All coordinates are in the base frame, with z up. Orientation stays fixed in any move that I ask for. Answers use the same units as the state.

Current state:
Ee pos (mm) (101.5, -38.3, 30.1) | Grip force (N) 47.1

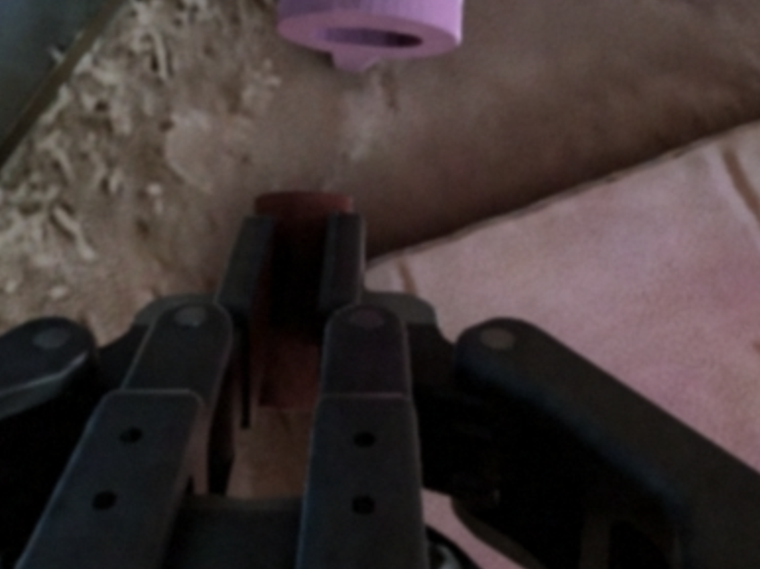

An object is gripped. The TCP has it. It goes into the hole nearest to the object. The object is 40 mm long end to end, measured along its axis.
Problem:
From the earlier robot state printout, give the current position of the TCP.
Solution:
(101.5, -38.3, 30.1)

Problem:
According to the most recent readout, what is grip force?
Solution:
47.1 N

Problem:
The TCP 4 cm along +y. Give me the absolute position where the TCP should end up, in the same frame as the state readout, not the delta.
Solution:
(101.5, 1.7, 30.1)
